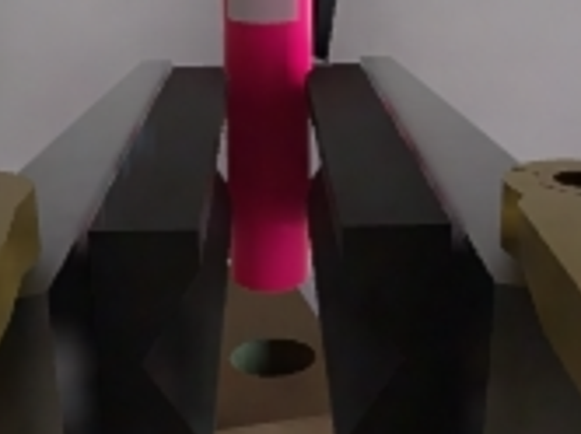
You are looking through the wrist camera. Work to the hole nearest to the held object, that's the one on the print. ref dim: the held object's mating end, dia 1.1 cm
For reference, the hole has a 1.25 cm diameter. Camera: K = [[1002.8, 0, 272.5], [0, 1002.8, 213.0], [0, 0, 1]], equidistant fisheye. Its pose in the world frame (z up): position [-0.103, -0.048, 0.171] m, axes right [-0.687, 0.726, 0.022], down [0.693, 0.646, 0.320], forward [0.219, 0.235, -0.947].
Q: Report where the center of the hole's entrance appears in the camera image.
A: (273, 356)
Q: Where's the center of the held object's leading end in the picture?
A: (270, 272)
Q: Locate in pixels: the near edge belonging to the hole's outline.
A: (273, 377)
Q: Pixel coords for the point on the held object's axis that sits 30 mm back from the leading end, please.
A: (267, 65)
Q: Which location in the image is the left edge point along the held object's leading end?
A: (231, 273)
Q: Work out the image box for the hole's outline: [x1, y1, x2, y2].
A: [230, 338, 315, 376]
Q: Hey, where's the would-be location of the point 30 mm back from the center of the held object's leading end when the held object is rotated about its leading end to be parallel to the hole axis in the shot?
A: (263, 59)
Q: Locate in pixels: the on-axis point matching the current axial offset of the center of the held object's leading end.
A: (270, 268)
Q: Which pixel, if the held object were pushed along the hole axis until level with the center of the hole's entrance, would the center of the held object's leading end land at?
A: (273, 361)
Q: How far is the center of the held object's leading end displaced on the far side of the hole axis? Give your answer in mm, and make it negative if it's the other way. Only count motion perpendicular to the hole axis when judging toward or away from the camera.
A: -1.5
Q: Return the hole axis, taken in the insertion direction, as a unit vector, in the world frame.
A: [0.71, 0.71, 0.00]
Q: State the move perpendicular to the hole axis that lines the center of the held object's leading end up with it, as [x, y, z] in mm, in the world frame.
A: [0.0, 0.0, -1.5]
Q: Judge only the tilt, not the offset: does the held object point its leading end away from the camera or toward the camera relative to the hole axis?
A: Away
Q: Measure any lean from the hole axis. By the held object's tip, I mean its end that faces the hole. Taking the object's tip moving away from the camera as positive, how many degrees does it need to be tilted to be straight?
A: -6.5°
